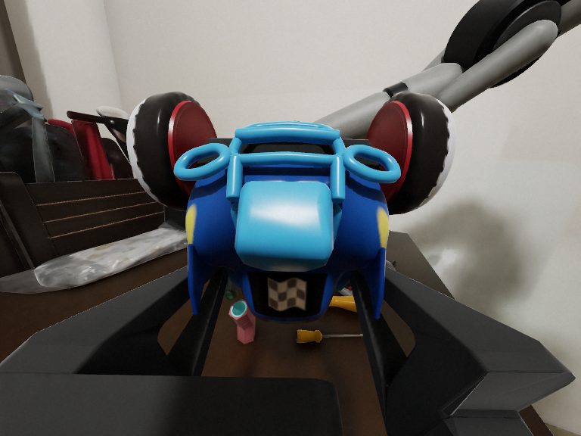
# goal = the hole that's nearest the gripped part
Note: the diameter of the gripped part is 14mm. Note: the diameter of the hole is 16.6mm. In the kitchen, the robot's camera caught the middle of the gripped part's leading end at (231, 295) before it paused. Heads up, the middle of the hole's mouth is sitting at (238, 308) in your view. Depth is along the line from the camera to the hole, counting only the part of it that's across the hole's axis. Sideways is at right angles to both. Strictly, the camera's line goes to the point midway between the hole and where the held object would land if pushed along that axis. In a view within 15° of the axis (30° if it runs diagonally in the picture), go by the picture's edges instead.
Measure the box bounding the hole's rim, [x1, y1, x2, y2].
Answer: [232, 302, 245, 315]
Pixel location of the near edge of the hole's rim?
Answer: (242, 313)
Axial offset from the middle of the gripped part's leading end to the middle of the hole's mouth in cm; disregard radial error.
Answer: Hard to tell at this size: probably 0.3 to 3.1 cm. A closer look would help.
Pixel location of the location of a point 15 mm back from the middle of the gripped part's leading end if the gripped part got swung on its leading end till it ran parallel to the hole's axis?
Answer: (227, 289)
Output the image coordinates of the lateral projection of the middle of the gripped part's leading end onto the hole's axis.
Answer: (233, 300)
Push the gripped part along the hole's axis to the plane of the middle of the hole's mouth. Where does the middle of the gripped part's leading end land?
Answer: (237, 303)
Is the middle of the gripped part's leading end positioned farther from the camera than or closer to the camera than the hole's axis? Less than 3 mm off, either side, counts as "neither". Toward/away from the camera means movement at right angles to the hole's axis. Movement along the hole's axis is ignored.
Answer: farther
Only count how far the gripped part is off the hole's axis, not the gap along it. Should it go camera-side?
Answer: Yes.
